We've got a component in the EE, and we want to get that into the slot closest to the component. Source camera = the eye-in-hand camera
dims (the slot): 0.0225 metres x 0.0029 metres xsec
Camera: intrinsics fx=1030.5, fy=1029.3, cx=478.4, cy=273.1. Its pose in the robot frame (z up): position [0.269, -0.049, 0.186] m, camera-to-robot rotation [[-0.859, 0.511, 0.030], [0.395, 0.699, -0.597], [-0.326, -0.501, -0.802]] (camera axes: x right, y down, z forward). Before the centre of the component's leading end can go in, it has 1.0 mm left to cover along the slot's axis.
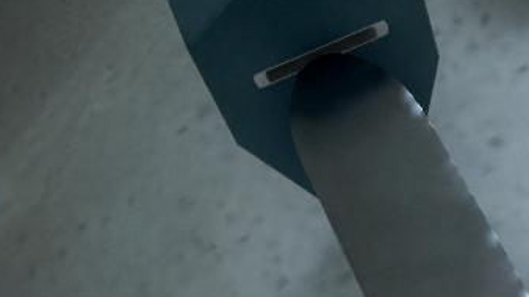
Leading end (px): (322, 57)
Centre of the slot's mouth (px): (322, 54)
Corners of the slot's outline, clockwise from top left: (263, 72), (375, 24), (379, 36), (268, 83)
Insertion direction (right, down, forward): [-0.39, -0.70, 0.60]
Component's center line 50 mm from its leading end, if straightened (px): (419, 239)
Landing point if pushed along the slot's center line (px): (320, 53)
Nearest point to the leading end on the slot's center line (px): (323, 57)

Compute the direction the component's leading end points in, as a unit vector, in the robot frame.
[-0.01, -1.00, 0.07]

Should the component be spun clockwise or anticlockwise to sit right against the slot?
anticlockwise

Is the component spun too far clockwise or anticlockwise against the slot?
clockwise

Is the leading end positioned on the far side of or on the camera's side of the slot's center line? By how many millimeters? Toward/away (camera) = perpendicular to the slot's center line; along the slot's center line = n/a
Camera's side, 0.2 mm

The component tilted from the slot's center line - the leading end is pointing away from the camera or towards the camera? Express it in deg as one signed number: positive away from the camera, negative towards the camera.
-4
